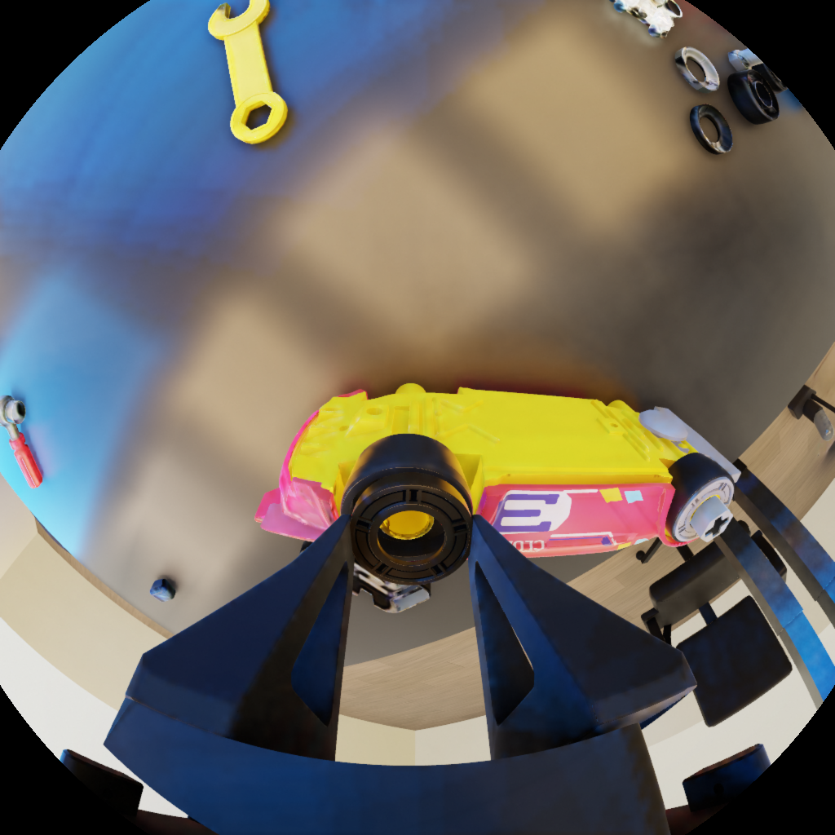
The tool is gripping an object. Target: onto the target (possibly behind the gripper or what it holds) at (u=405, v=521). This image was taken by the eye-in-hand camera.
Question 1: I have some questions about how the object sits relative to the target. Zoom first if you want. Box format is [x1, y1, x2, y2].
[310, 380, 520, 590]
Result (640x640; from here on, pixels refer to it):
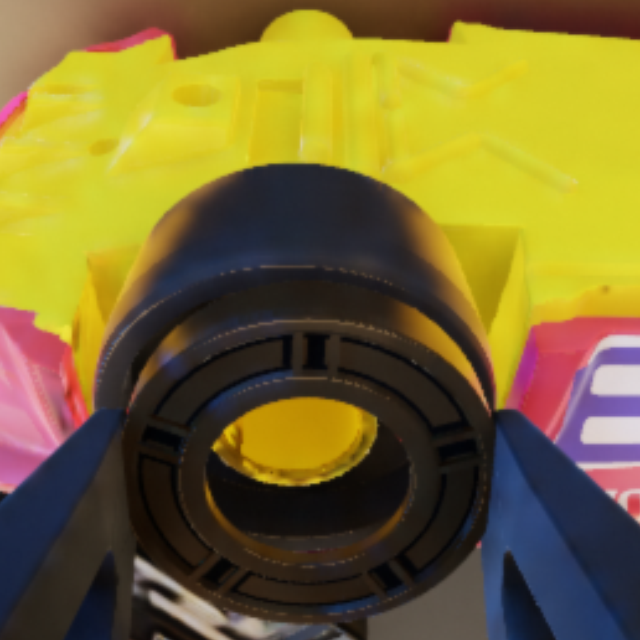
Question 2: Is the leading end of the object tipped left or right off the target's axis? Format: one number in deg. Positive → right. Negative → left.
-1
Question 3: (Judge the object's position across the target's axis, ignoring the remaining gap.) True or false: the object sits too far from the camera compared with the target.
False
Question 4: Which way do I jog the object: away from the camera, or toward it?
away
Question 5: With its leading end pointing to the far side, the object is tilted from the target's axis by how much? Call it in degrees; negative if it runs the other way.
11
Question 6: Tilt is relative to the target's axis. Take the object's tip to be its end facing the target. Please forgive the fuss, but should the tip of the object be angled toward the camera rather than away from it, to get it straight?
Yes
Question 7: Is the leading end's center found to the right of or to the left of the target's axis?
Right
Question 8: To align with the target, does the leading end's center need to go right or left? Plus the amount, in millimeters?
Left, 2.1 mm
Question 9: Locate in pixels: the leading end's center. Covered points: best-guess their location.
(308, 440)
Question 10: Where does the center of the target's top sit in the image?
(289, 429)
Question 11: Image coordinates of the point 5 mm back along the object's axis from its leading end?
(308, 467)
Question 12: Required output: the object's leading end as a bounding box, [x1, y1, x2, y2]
[128, 279, 487, 574]
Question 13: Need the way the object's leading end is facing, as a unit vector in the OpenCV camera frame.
[-0.02, -0.27, 0.96]
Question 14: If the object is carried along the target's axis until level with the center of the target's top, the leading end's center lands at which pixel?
(309, 398)
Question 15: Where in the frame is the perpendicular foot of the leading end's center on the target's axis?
(288, 471)
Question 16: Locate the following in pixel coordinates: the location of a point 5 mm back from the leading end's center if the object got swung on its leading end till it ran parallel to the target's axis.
(307, 474)
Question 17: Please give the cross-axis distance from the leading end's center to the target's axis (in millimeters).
5.4 mm
